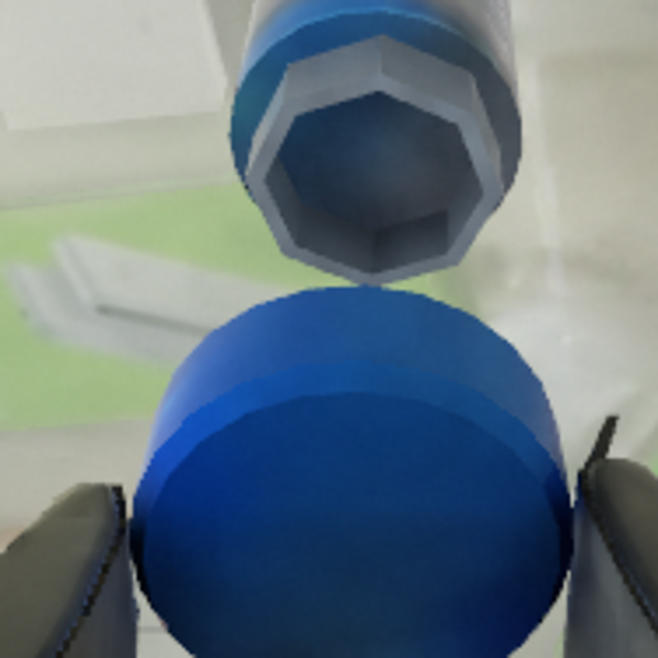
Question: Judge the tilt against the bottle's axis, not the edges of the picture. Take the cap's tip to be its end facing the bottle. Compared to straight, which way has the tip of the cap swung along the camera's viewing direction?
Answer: Away from the camera
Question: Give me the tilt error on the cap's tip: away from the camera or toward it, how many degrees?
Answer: Away from the camera, 8.6°
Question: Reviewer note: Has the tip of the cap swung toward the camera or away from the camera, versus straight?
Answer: The tip has swung 8.6° away from the camera.
